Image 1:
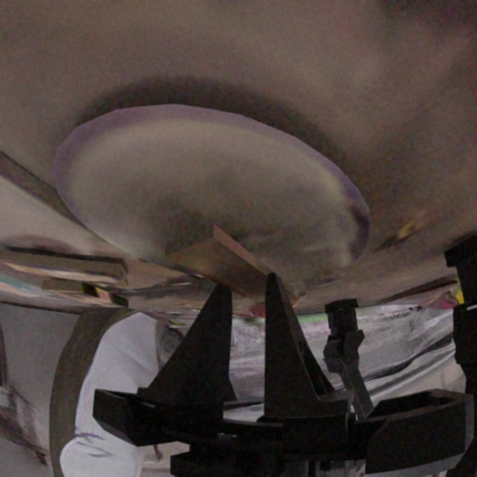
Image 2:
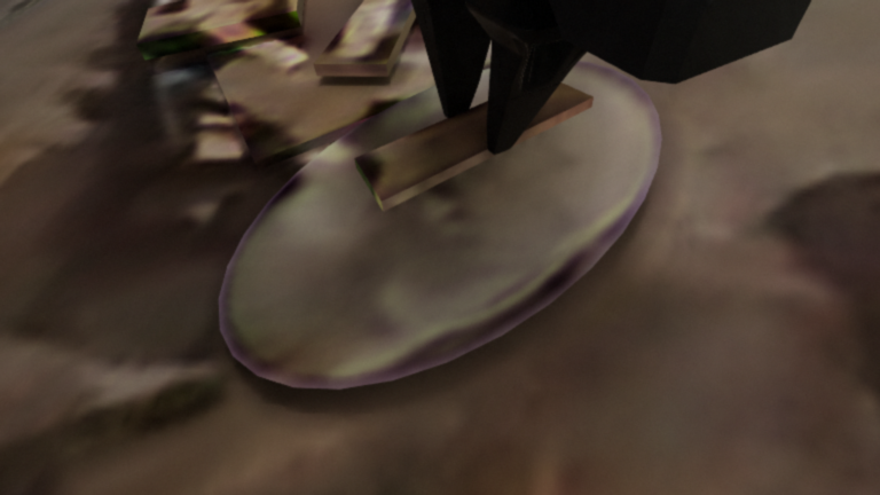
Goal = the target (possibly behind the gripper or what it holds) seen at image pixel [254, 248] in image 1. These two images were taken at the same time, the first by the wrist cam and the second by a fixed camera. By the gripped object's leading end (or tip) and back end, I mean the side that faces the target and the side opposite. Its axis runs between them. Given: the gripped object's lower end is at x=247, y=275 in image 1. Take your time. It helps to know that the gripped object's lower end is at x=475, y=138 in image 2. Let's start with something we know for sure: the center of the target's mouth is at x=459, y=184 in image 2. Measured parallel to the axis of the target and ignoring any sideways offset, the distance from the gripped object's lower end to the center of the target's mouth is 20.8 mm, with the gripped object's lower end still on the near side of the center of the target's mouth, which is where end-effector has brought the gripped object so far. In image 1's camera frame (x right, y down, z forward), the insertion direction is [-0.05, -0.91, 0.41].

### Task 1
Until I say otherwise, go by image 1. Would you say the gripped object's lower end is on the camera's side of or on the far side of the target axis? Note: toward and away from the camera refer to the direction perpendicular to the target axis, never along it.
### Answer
Camera's side

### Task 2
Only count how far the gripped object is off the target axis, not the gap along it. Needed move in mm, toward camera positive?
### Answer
-10.3 mm

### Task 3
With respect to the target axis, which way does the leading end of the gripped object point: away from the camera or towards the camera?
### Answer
Away

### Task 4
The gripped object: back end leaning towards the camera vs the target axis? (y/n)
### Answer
Yes

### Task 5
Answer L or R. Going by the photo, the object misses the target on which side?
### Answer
L

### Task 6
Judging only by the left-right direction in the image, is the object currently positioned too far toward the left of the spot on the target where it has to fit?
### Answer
Yes

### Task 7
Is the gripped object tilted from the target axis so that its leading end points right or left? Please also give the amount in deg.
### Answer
Right, 2°
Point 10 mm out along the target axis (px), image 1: x=255, y=262
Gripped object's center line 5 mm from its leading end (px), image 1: x=247, y=283
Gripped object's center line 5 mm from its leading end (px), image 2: x=475, y=129
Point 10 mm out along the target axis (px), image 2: x=457, y=168
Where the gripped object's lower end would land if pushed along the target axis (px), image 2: x=477, y=172
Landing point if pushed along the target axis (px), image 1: x=245, y=242

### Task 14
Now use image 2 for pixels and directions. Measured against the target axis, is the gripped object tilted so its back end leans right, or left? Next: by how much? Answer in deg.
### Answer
Right, 3°

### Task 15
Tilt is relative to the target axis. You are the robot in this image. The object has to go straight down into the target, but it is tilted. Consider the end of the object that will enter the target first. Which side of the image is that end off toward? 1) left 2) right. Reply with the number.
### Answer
1
